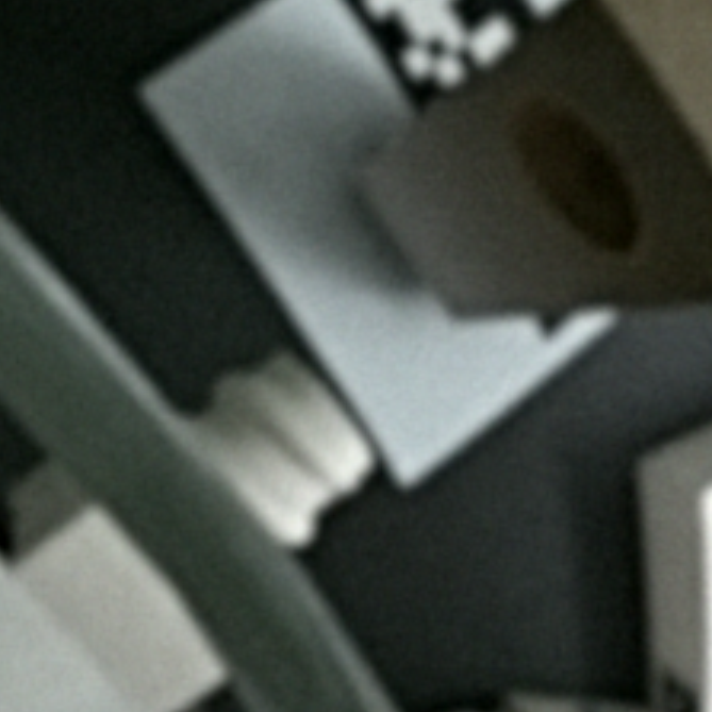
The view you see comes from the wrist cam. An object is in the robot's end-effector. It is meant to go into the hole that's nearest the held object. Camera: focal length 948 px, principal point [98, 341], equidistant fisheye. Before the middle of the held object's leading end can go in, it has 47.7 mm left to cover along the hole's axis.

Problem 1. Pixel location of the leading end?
[326, 407]
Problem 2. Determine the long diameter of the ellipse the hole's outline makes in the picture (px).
189 px
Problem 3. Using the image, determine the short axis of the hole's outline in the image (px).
82 px
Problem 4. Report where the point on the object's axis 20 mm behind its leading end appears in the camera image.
[213, 498]
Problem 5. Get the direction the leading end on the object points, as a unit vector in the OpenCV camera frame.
[0.78, -0.62, -0.01]
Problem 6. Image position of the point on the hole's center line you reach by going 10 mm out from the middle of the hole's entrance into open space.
[525, 217]
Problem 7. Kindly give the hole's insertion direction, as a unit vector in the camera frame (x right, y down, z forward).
[0.81, -0.59, -0.04]
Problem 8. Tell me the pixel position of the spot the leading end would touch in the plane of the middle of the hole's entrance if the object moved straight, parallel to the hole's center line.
[575, 213]
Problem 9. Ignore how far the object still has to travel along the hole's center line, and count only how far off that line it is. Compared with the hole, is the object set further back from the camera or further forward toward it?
Further back
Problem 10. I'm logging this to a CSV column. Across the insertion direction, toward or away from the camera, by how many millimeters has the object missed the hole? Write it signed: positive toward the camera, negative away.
-7.0
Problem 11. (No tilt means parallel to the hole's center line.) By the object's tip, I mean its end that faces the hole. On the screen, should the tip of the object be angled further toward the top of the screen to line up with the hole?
No
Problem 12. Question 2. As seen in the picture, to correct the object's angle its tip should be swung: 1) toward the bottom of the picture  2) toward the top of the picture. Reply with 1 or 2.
1
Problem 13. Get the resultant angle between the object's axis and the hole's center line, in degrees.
3.0°
